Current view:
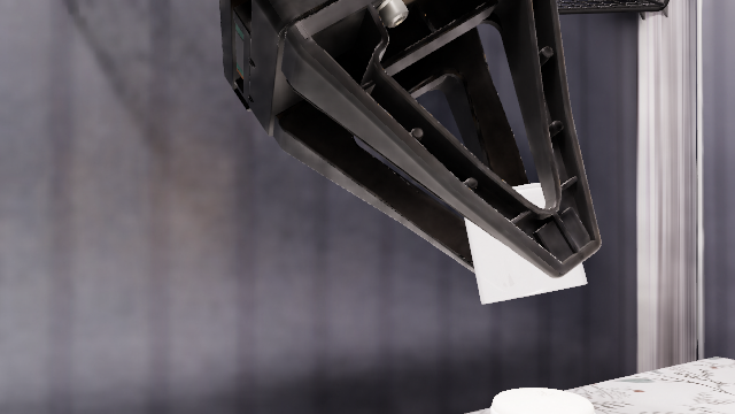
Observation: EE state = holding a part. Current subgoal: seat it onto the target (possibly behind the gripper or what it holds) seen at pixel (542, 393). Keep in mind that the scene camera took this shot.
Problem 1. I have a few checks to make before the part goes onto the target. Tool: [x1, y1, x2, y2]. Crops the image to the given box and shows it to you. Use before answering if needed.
[390, 210, 590, 410]
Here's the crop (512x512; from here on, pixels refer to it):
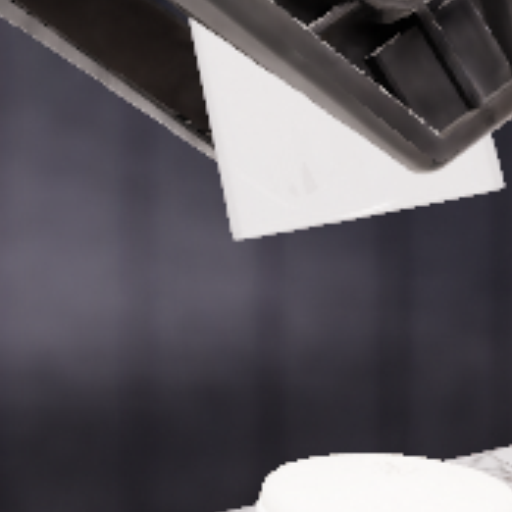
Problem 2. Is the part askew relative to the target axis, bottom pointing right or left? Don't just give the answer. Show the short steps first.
Bottom at [367, 214]
10 mm back along its center line: [343, 112]
If it were straight, that would be at [366, 110]
The difference has a component of 23.3 px left
At about 10.61 px/mm, that's 23.3 / 10.61 = 2.2 mm
Its top leans asin(2.2 / 10) = 13° that way, so its bottom points right
Final answer: Right
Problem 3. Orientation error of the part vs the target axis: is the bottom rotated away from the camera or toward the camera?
Toward
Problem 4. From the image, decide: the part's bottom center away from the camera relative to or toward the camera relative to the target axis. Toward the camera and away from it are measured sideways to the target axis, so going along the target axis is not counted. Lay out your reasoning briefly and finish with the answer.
Bottom at [367, 214], target at [388, 467]
Gap along the axis ≈ 21.4 mm
Pushed straight on, it lands at [368, 436]
Its miss has a component of 29.3 px away from the camera
Scale that way ≈ 2.74 px/mm
Offset = 29.3 / 2.74 = 10.7 mm
Final answer: Away
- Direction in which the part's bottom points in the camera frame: [0.18, 0.97, -0.18]
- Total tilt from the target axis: 15 degrees
